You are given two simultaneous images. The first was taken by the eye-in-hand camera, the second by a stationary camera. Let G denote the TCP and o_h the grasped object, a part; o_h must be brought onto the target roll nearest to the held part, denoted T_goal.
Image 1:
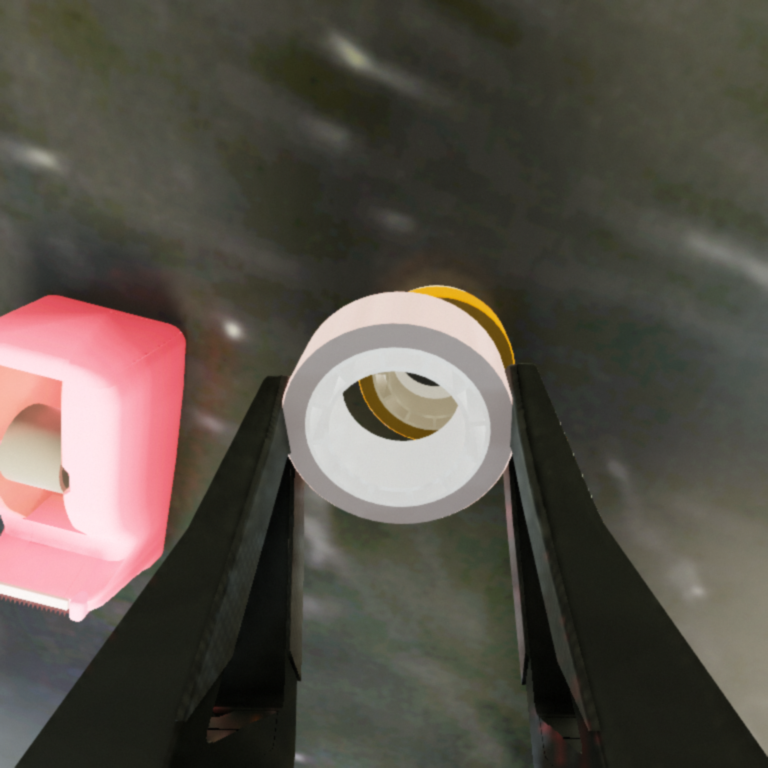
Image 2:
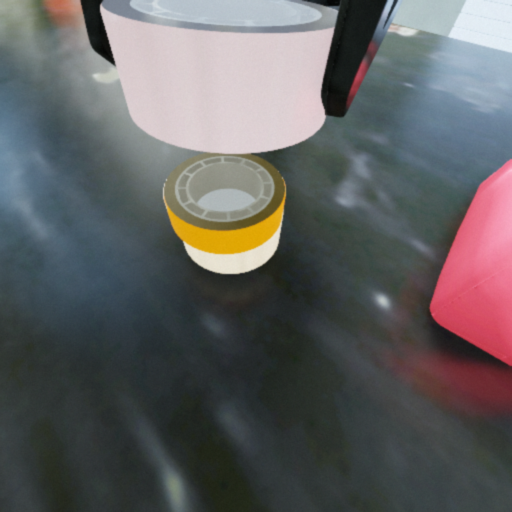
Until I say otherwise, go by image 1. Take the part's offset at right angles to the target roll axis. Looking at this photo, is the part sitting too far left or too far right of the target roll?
It's sitting too far left.
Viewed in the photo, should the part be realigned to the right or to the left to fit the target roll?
Right
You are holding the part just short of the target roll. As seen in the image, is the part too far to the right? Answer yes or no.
No
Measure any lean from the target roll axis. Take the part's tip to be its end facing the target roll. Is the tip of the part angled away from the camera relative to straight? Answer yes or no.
no
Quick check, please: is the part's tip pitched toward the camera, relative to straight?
Yes
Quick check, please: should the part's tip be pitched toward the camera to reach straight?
No
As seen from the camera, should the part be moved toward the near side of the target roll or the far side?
far
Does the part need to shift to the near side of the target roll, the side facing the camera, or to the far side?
far
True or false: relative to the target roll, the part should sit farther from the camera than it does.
True
